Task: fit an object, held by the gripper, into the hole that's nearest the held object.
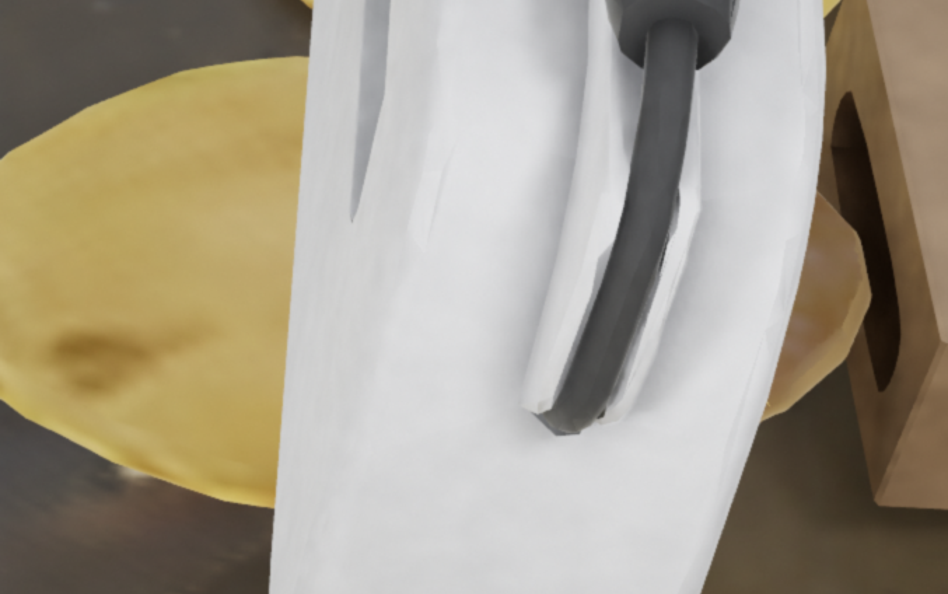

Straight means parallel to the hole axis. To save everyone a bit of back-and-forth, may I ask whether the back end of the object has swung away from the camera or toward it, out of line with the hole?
Away
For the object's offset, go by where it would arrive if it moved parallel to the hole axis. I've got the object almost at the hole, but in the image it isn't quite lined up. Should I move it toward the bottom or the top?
top
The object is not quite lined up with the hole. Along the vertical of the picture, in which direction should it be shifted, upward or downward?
Upward
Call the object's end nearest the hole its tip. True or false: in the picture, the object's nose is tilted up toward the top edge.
True
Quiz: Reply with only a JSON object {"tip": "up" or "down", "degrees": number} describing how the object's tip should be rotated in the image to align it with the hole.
{"tip": "down", "degrees": 3}
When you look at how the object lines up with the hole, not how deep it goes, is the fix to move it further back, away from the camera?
Yes
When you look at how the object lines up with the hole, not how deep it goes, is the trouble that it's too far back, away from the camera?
No
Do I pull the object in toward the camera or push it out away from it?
Push it out away from the camera, 5.4 mm.
